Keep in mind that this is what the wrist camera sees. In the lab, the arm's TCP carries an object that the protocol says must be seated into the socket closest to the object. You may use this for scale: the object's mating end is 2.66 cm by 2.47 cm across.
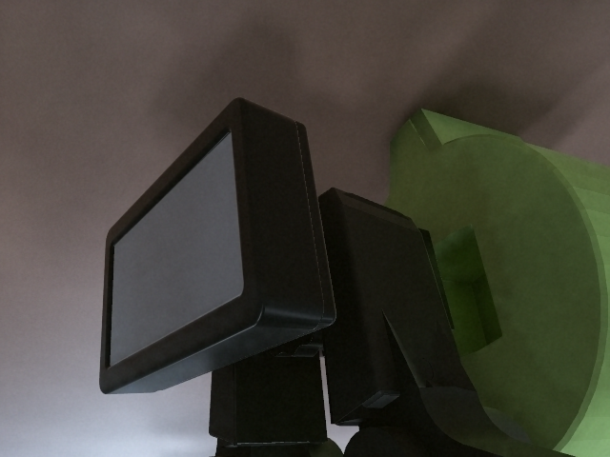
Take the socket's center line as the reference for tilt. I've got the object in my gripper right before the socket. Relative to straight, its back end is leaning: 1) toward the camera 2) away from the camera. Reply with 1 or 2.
1

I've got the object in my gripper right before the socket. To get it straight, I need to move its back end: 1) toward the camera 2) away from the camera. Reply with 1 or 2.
2

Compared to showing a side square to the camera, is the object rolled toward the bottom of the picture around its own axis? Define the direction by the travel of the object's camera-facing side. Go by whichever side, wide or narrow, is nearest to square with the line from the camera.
No

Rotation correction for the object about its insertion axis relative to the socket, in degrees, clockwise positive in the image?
-1.5

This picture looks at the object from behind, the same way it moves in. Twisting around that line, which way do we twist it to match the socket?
Counterclockwise.

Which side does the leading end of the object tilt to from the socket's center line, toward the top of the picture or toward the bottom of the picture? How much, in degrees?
Down, 1.7 degrees

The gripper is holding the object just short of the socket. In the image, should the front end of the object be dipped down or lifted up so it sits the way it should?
up

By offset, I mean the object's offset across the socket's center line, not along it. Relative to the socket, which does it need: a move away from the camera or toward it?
toward

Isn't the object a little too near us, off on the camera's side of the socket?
No
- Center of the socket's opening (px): [441, 300]
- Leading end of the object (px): [395, 296]
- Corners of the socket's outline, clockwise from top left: [396, 271], [470, 219], [504, 340], [415, 374]
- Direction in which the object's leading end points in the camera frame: [0.76, 0.18, 0.63]
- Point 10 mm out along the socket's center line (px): [405, 296]
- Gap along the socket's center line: 7.7 mm
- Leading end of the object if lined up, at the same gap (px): [414, 297]
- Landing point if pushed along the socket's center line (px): [421, 298]
